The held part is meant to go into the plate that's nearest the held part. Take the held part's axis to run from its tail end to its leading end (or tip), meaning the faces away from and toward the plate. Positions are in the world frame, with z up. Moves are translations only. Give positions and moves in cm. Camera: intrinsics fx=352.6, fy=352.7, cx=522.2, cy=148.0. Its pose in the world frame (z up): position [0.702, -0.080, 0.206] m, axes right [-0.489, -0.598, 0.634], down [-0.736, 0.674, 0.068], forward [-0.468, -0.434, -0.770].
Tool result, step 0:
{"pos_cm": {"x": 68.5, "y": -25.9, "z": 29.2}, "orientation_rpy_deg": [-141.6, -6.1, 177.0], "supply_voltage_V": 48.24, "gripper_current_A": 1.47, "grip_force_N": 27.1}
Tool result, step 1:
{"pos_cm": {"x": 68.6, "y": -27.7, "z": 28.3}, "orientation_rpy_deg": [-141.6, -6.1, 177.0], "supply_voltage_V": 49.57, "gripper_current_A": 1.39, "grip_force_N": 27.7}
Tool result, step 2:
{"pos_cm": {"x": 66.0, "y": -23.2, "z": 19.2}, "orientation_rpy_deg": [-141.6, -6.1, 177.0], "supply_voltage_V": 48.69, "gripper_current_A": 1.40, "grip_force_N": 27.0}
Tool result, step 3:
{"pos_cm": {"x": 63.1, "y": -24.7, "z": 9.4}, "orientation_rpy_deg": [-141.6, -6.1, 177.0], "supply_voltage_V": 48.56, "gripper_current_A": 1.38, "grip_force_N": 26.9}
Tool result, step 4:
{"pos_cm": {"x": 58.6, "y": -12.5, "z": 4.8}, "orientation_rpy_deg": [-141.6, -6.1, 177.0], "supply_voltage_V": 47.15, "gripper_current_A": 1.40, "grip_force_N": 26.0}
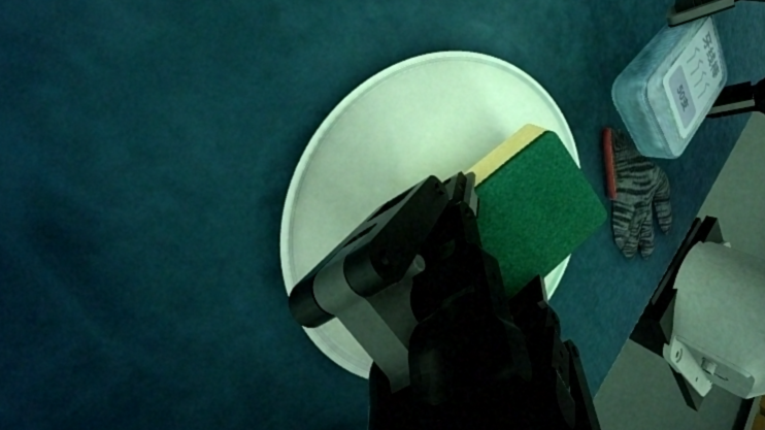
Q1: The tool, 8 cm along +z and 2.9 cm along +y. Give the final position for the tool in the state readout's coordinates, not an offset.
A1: {"x": 58.6, "y": -9.6, "z": 12.8}
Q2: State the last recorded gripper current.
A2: 1.40 A
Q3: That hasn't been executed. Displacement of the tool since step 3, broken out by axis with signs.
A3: {"x": -4.5, "y": 12.2, "z": -4.6}
